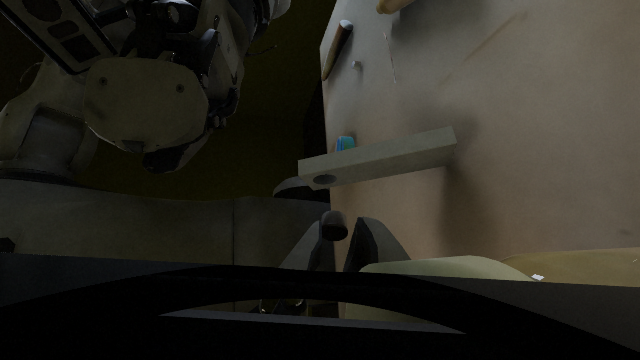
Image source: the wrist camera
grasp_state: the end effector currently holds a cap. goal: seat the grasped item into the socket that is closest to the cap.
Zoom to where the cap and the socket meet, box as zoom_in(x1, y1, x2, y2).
zoom_in(270, 140, 390, 260)
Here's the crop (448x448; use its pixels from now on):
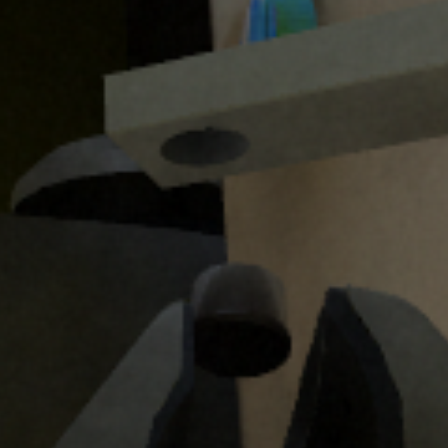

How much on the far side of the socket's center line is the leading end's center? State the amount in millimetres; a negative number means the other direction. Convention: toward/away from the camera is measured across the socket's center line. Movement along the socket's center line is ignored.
-4.4

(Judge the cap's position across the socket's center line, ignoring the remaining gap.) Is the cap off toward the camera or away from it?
toward

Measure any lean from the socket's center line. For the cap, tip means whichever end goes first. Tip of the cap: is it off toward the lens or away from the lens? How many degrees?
Away from the lens, 22°

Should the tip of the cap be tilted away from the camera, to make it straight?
No
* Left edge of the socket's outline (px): [159, 152]
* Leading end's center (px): [239, 291]
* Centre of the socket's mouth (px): [204, 148]
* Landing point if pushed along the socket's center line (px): [225, 136]
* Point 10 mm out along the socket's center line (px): [209, 201]
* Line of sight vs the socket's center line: 66°
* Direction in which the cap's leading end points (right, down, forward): [0.07, -0.70, 0.71]
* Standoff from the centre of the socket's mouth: 27.6 mm

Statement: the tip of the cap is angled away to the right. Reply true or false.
true

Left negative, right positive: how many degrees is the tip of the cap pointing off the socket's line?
6°
